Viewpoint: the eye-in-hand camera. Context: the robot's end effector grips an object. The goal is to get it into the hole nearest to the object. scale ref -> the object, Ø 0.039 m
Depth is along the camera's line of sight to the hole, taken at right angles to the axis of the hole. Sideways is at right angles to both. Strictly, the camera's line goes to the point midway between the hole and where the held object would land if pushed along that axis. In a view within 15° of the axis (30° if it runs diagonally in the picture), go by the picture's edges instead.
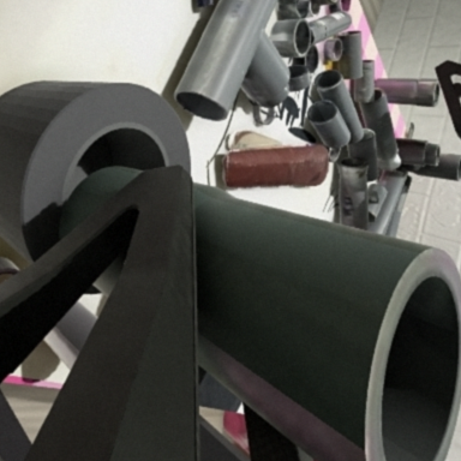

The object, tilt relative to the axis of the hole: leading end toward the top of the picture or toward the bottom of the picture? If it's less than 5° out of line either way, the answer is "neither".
neither
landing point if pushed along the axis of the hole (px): [107, 219]
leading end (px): [112, 221]
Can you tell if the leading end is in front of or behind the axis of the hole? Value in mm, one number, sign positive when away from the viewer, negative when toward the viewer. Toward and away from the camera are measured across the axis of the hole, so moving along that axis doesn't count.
-0.7
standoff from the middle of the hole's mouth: 2.7 mm
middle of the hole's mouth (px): [122, 188]
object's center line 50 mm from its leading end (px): [221, 274]
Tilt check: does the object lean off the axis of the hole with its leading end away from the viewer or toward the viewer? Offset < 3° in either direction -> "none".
away
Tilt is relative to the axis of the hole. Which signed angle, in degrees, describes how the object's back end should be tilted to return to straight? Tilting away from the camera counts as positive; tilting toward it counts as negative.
+9°
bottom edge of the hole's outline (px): [96, 248]
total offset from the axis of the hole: 11.8 mm
